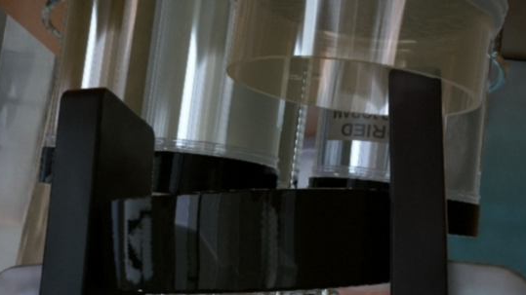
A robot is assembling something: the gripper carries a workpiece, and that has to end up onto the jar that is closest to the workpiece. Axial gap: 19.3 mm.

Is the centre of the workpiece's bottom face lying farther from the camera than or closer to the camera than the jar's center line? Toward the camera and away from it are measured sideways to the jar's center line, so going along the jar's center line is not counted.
Closer
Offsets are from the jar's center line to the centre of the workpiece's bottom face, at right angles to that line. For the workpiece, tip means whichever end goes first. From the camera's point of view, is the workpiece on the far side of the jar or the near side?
The near side
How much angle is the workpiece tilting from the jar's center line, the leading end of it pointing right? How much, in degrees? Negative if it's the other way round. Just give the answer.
-11
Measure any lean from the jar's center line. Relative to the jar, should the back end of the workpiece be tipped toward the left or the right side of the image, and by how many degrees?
Toward the left side, 11 degrees
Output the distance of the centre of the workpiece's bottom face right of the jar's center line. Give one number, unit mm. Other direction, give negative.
-12
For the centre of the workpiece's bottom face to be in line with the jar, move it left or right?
Right
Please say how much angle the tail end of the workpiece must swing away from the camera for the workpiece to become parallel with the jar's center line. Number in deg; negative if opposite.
1
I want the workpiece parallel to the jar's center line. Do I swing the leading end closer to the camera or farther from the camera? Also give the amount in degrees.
1° closer
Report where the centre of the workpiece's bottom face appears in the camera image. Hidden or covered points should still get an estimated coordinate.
[253, 200]
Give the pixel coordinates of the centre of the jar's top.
[351, 90]
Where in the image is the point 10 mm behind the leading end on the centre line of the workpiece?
[255, 266]
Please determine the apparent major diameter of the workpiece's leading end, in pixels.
301
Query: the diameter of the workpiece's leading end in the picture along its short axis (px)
19
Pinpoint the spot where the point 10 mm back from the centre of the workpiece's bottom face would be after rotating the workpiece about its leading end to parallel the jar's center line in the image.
[243, 265]
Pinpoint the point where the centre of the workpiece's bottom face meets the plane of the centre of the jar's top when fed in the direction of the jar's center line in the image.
[272, 76]
